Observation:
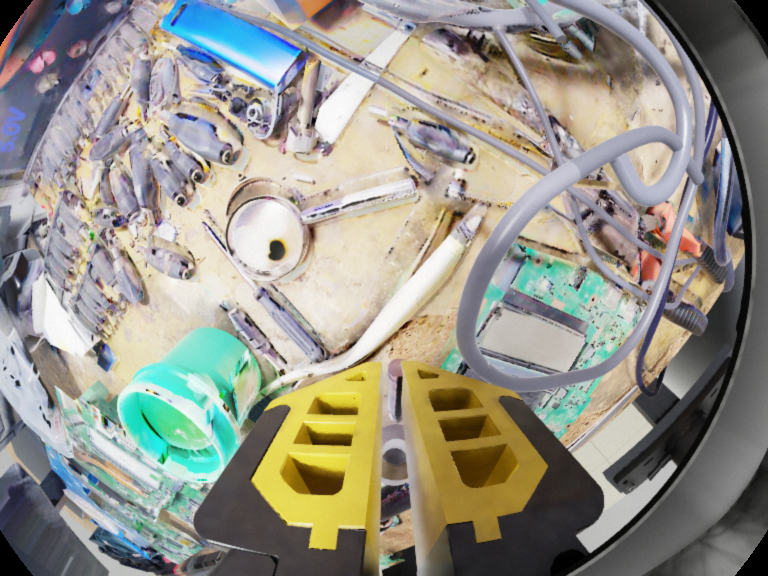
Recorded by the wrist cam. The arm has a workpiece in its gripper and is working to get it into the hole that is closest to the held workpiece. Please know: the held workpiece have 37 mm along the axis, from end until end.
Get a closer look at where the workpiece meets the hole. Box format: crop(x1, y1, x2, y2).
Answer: crop(330, 390, 450, 510)
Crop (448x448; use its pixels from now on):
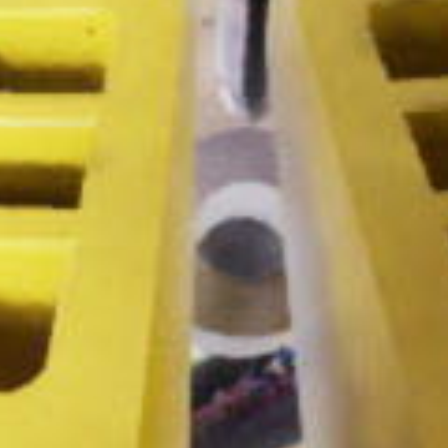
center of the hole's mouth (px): (247, 230)
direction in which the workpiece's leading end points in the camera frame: [0.01, 0.77, 0.64]
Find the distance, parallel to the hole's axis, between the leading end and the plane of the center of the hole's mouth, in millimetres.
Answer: Hard to tell from nearly end-on: probably 11 to 25 mm. A side view would help.
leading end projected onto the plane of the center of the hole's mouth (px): (245, 153)
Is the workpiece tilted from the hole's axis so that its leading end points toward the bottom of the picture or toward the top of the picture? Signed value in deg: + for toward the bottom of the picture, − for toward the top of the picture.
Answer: 10.2
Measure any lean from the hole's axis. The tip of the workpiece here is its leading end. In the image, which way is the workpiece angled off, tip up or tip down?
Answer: Tip down
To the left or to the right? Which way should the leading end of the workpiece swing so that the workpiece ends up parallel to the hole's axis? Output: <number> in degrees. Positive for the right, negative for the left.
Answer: -0.7
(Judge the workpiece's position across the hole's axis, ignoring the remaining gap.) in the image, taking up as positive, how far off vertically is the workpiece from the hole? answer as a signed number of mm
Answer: +9.3 mm
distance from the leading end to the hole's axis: 9.3 mm
